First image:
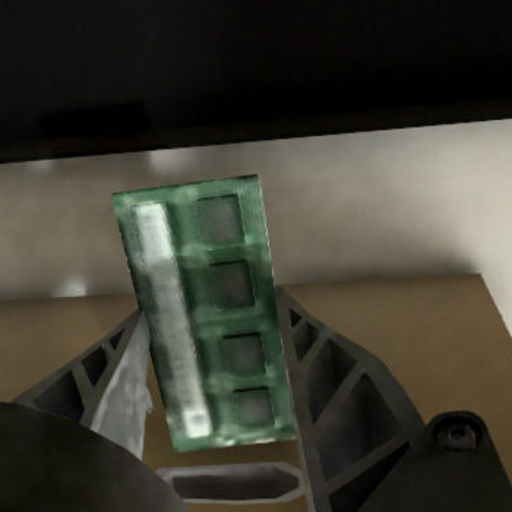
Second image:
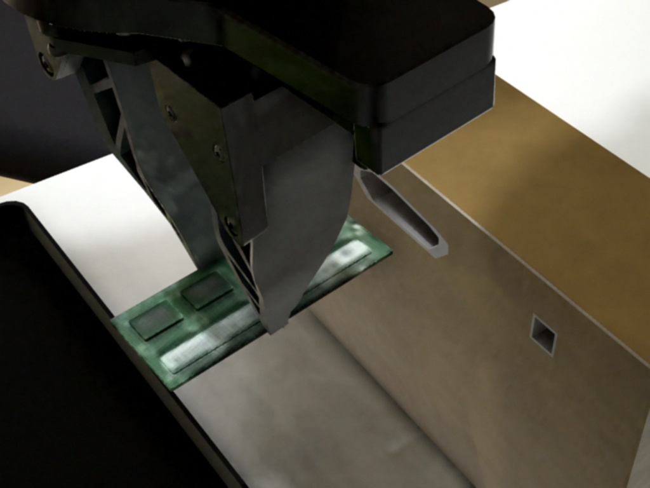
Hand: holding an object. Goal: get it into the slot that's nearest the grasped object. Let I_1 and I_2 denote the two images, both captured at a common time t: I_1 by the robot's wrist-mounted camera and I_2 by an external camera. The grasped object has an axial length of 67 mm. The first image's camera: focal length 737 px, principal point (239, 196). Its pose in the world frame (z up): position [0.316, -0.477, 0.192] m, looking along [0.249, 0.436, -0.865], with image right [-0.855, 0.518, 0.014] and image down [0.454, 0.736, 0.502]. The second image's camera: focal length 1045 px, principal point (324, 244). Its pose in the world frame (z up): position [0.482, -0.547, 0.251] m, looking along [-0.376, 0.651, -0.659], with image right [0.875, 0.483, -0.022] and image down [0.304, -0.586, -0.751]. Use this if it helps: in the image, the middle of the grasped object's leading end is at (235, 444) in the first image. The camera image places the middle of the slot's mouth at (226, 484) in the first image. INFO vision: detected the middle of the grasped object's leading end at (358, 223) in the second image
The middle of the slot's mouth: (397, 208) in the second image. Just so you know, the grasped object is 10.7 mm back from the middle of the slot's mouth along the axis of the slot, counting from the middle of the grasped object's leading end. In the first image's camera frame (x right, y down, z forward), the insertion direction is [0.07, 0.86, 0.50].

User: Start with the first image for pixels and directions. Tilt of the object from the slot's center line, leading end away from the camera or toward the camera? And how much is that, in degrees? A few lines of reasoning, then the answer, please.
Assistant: Leading end at (235, 444)
50 mm back along its center line: (199, 259)
If it were straight, that would be at (218, 267)
The difference has a component of 10.3 px away from the camera
At about 2.92 px/mm, that's 10.3 / 2.92 = 3.5 mm
Its back end leans asin(3.5 / 50) = 4° that way, so its leading end points toward the camera
Final answer: Toward, 4 degrees
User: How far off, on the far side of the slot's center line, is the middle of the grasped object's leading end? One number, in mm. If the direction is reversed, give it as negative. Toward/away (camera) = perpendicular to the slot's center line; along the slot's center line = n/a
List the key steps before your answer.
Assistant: The first image: leading end at (235, 444), slot at (226, 484)
The second image: leading end at (358, 223), slot at (397, 208)
Let g be the gap along the axis, d the offset away from the first image's camera, and s the offset to the right in the first image
s ≈ 3.1 mm
In the first image it looks 8.1 mm out along the axis: 0.63 g + 0.78 d - 0.01 s = 8.1
In the second image it looks 11.1 mm out along the axis: 0.88 g + 0.31 d + 0.36 s = 11.1
Solving: g = 10.7 mm, d = 1.8 mm
Final answer: 1.8
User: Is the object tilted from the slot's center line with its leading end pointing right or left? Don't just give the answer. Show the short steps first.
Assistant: Leading end at (235, 444)
50 mm back along its center line: (199, 259)
If it were straight, that would be at (218, 267)
The difference has a component of 17.8 px left
At about 5.07 px/mm, that's 17.8 / 5.07 = 3.5 mm
Its back end leans asin(3.5 / 50) = 4° that way, so its leading end points right
Final answer: Right
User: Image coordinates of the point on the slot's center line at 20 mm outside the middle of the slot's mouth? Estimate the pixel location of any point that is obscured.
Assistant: (219, 423)
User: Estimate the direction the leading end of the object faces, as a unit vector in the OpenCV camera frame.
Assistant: [0.14, 0.89, 0.44]
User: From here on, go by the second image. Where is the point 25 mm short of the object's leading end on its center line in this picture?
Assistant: (281, 269)
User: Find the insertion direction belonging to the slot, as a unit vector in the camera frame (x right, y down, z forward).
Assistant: [0.83, -0.38, 0.40]
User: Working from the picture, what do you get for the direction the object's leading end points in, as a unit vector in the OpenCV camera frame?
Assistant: [0.78, -0.47, 0.41]
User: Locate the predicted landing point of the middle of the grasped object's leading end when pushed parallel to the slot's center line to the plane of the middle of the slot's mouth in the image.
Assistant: (391, 208)
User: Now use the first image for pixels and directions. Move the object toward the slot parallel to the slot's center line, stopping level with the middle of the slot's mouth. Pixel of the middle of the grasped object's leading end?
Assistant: (238, 475)
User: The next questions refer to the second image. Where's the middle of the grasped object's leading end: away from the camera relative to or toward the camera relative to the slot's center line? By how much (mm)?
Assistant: Away, 3.6 mm
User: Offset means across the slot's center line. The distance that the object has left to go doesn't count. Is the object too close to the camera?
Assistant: No.
